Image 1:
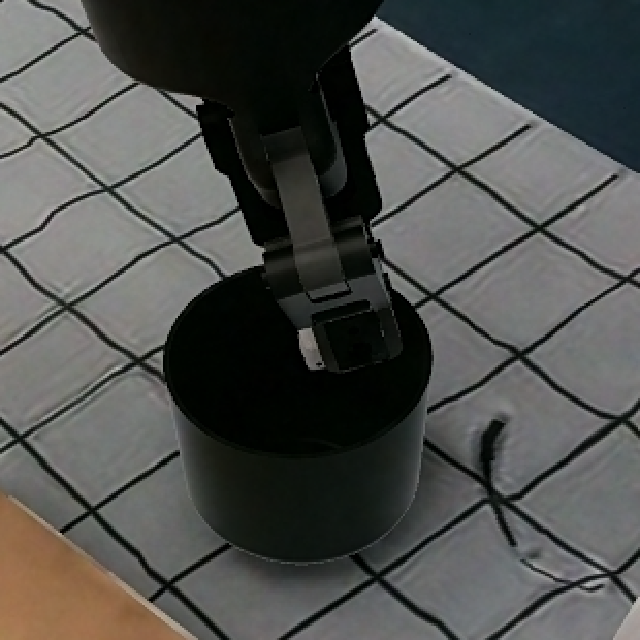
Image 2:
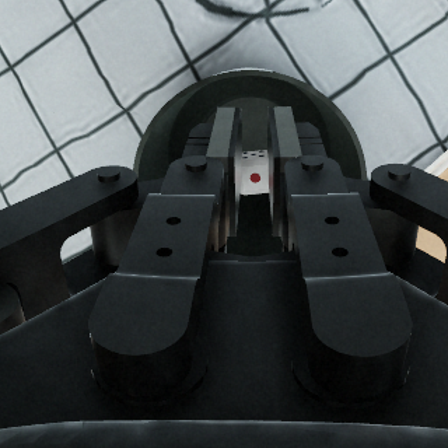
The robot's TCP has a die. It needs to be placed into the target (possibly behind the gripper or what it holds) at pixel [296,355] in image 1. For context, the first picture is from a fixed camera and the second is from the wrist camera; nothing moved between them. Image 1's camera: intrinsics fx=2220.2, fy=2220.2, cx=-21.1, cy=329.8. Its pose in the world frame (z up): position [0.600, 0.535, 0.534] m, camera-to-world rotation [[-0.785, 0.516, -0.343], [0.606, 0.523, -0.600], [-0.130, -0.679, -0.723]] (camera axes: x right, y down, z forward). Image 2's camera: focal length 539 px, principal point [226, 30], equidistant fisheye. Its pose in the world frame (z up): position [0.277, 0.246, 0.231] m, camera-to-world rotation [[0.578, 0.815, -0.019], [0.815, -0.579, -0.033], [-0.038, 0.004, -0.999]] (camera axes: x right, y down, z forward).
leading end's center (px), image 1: [323, 356]
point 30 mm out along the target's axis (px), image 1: [293, 281]
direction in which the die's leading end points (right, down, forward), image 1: [0.18, 0.69, 0.70]
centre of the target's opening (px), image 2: [249, 187]
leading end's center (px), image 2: [255, 166]
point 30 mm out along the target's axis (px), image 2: [249, 220]
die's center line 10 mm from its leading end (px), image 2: [255, 176]
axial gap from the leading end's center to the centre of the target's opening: 1 mm
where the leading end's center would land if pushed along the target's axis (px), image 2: [255, 165]
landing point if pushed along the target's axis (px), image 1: [323, 357]

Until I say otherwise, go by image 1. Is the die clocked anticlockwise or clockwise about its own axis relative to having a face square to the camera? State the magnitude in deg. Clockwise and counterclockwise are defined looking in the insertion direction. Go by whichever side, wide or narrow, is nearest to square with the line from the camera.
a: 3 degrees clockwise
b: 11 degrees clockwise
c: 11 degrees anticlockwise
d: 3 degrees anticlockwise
c
